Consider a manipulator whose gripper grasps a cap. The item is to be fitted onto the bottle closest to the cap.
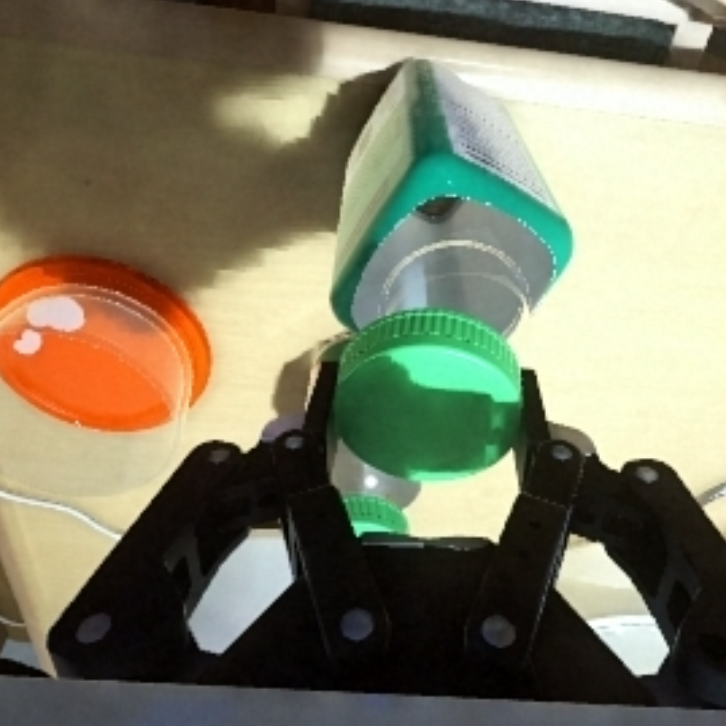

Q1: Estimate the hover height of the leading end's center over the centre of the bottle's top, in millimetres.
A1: 36 mm

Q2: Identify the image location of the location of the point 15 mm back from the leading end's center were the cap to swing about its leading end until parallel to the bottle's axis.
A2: [431, 415]

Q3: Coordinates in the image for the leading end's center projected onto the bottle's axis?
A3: [464, 373]

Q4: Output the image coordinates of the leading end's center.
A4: [428, 381]

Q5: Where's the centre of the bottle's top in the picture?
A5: [454, 309]

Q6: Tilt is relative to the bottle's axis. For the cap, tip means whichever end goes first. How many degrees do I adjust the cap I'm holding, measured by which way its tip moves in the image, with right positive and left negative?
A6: -5°

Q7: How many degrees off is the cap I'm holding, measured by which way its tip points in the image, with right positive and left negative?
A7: 5°

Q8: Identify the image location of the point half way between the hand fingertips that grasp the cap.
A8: [427, 380]

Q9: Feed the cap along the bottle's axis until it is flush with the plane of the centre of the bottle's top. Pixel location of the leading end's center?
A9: [423, 317]

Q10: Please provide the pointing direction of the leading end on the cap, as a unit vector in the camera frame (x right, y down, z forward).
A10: [0.06, -0.56, 0.83]
